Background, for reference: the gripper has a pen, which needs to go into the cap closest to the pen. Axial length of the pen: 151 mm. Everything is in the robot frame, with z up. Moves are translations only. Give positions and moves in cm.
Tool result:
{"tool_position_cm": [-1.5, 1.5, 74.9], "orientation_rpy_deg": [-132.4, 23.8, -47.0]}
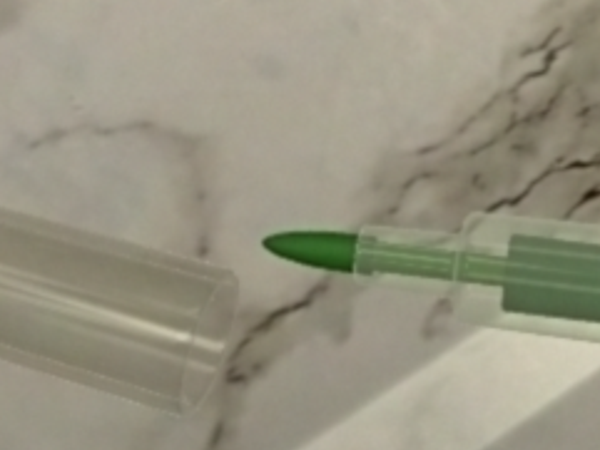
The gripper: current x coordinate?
-1.5
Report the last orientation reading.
[-132.4, 23.8, -47.0]
